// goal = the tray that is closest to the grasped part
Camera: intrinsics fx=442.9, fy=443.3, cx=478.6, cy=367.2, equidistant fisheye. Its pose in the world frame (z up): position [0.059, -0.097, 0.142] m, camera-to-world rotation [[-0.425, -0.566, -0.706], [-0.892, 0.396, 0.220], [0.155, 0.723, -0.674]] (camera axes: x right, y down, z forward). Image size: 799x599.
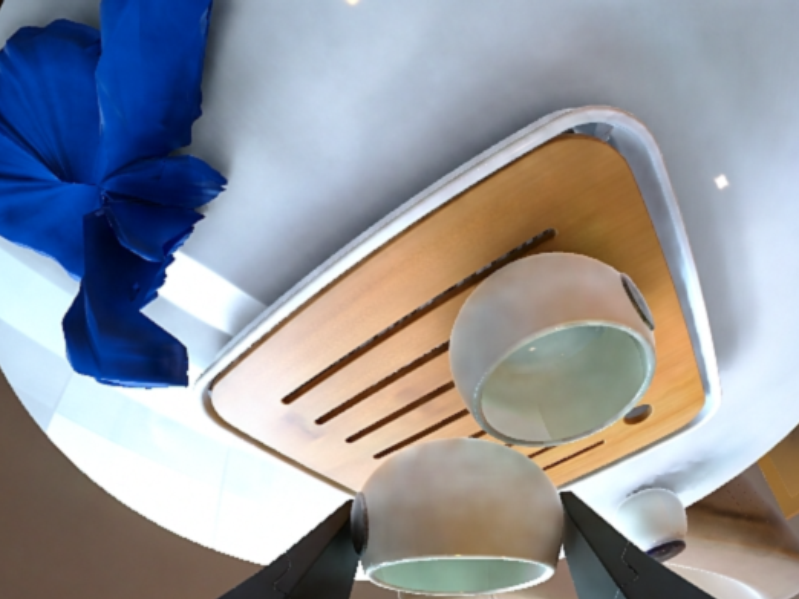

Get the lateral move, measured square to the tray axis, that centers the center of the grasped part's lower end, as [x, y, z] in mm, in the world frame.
[-34.4, -5.6, 0.0]
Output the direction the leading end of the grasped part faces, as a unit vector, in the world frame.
[0.01, -0.13, -0.99]
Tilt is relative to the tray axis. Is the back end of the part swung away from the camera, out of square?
Yes
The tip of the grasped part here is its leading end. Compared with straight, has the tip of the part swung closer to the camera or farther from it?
closer
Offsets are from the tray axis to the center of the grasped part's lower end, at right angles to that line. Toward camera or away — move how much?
30.5 mm away from the camera.
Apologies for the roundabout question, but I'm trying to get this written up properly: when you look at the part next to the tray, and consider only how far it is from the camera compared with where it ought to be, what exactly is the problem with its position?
It's too close to the camera
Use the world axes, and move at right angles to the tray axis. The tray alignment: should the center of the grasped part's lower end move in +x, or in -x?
-x
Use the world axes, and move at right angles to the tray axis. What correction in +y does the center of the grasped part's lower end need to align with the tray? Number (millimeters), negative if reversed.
-5.6
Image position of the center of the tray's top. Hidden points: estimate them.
(492,413)
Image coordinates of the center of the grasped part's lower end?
(457,463)
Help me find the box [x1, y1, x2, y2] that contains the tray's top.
[192, 111, 709, 531]
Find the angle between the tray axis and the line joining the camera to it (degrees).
54°
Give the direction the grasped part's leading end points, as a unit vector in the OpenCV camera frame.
[-0.04, -0.77, 0.63]
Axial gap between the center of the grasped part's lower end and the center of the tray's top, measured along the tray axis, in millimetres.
40.4 mm
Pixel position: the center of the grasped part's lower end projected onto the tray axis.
(509,493)
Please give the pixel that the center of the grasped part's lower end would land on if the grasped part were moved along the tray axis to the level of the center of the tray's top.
(444,376)
